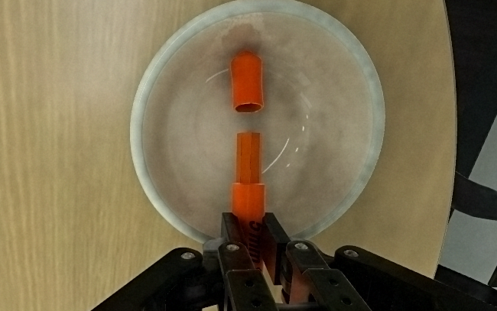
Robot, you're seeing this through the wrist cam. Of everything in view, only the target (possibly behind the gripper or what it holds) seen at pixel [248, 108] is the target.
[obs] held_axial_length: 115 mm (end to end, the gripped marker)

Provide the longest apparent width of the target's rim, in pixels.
26 px

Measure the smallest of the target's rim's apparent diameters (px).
9 px

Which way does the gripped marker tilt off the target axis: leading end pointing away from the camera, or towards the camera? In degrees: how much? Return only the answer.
towards, 9°

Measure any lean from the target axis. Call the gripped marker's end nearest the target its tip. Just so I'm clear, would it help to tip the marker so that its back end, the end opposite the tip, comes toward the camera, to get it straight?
Yes

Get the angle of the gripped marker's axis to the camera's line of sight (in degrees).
84°

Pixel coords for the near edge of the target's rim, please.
(248, 103)

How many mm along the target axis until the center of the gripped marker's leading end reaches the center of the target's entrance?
18 mm

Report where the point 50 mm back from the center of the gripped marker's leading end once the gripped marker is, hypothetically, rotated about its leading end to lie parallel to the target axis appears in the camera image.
(254, 227)

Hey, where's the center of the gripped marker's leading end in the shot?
(249, 133)

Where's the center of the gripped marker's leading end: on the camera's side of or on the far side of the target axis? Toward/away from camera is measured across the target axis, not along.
camera's side

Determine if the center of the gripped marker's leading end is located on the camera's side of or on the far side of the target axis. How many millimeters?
camera's side, 10 mm

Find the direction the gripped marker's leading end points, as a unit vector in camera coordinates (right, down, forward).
[0.01, -1.00, -0.05]

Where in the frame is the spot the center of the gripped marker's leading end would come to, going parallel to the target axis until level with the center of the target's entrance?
(248, 101)

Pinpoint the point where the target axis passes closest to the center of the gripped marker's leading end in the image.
(249, 138)

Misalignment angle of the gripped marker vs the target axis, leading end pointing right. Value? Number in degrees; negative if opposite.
4

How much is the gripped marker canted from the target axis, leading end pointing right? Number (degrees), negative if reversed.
4

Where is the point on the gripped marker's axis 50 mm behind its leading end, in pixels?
(247, 225)

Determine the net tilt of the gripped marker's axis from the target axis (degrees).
10°
